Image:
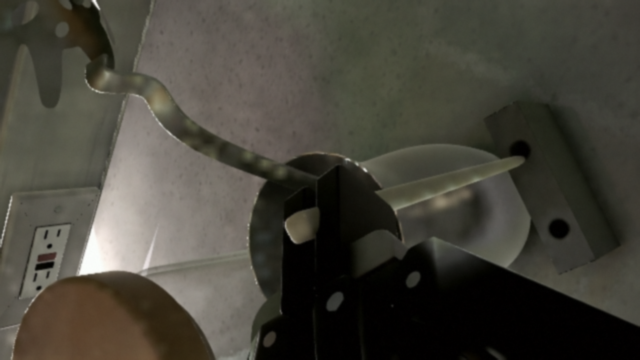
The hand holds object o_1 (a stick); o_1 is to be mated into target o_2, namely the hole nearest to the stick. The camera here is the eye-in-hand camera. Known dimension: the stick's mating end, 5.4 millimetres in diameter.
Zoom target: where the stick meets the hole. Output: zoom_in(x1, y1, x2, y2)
zoom_in(490, 110, 590, 210)
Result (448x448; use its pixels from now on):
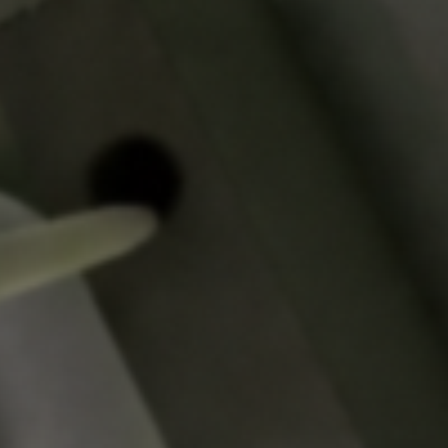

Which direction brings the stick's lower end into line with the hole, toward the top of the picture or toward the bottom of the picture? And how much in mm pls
4.4 mm up

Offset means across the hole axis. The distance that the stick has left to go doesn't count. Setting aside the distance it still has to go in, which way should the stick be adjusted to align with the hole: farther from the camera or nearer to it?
Farther

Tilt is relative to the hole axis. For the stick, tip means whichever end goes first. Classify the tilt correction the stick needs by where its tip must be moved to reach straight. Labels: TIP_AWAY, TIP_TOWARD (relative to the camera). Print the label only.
TIP_TOWARD

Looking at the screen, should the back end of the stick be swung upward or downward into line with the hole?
upward

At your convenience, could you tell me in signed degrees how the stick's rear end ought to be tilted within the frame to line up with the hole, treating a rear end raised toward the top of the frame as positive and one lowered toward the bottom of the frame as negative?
+3°

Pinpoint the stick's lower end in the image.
[147, 220]

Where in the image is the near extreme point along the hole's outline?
[177, 179]

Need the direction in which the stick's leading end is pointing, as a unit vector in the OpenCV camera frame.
[0.47, -0.09, 0.88]

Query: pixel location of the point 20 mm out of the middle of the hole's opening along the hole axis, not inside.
[72, 186]

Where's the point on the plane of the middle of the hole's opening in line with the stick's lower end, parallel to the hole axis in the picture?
[154, 219]
